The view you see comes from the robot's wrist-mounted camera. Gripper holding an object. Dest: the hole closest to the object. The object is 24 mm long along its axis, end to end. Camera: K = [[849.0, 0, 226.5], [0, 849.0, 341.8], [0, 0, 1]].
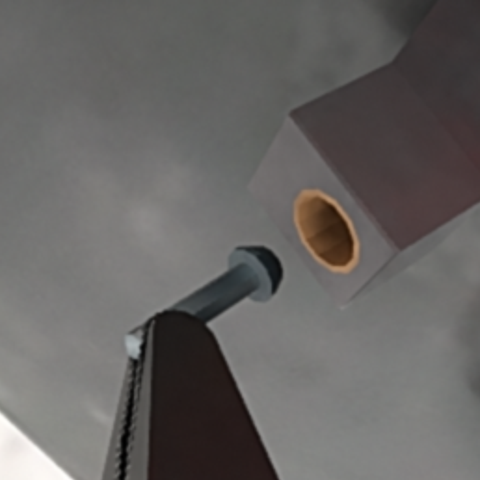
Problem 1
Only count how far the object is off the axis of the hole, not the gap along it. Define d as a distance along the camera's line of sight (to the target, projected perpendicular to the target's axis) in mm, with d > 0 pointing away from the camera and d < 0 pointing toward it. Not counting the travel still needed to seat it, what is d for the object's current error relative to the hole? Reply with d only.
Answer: 5.3
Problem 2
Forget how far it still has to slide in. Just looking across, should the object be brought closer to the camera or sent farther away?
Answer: closer
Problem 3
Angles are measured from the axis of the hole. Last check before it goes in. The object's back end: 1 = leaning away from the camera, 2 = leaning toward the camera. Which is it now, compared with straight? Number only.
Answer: 2
